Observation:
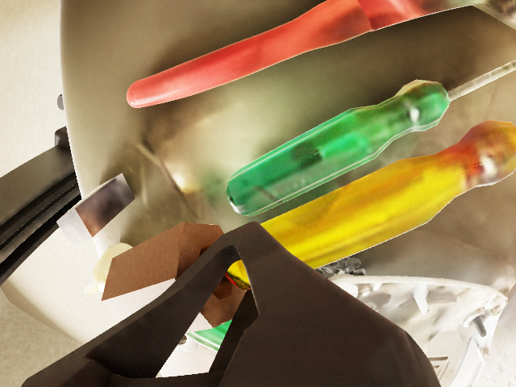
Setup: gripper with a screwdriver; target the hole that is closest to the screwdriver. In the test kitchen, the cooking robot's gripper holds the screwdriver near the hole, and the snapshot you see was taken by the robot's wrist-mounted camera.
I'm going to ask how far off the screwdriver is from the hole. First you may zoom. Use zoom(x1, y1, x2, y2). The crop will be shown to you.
zoom(190, 137, 440, 387)
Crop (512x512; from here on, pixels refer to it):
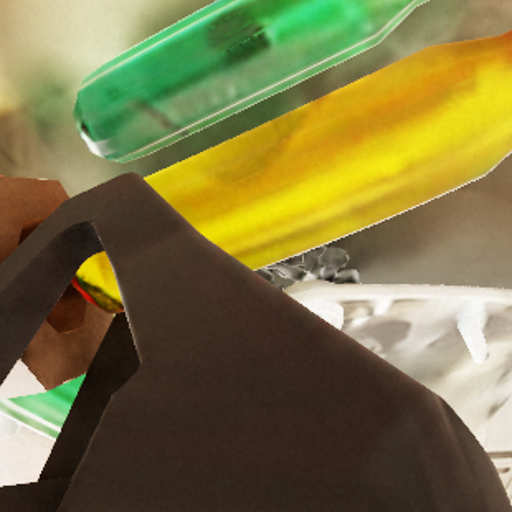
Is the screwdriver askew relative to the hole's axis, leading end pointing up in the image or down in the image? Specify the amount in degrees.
0.2 deg up
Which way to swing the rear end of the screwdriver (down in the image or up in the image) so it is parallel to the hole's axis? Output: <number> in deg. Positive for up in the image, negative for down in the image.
0.2
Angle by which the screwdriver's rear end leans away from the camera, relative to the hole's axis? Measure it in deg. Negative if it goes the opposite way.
-0.7
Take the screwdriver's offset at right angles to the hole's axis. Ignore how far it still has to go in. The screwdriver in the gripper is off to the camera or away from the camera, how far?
Away from the camera, 6.1 mm.
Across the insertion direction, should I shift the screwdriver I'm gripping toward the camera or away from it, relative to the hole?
I should shift it toward the camera.
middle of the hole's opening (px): (54, 274)
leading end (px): (81, 267)
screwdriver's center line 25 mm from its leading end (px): (203, 223)
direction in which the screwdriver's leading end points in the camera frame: [-0.84, 0.40, 0.37]
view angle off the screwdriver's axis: 56.7 deg
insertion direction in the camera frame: [-0.84, 0.41, 0.36]
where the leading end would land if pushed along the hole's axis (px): (72, 270)
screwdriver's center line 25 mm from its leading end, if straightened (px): (204, 222)
